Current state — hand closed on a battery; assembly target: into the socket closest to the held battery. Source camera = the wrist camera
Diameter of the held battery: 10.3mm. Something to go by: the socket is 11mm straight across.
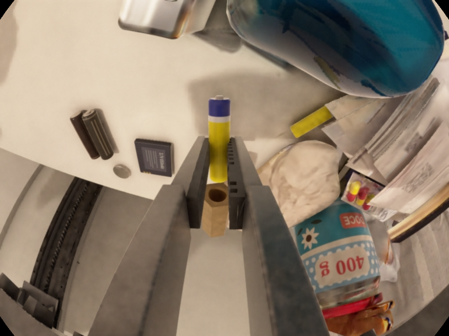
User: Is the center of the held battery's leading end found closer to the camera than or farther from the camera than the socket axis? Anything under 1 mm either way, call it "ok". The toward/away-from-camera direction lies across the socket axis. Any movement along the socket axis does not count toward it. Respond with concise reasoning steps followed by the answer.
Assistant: Leading end at [219, 178], socket at [217, 194]
Gap along the axis ≈ 11.7 mm
Pushed straight in, it lands at [218, 191]
Its miss has a component of 3.0 px farther from the camera
Scale that way ≈ 1.36 px/mm
Offset = 3.0 / 1.36 = 2.2 mm
=> farther
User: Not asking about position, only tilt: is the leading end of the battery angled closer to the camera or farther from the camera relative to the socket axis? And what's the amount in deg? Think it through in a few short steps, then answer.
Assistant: Leading end at [219, 178]
30 mm back along its center line: [219, 125]
If it were straight, that would be at [222, 133]
The difference has a component of 10.4 px farther from the camera
At about 1.22 px/mm, that's 10.4 / 1.22 = 8.5 mm
Its rear end leans asin(8.5 / 30) = 16° that way, so its leading end points closer to the camera
=> closer, 16 degrees
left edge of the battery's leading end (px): [209, 178]
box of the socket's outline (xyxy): [208, 186, 226, 202]
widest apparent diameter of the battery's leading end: 19 px
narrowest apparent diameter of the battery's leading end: 10 px
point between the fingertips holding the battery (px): [219, 147]
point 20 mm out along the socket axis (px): [219, 171]
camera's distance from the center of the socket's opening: 10.9 cm
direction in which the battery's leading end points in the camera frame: [-0.01, 0.87, 0.49]
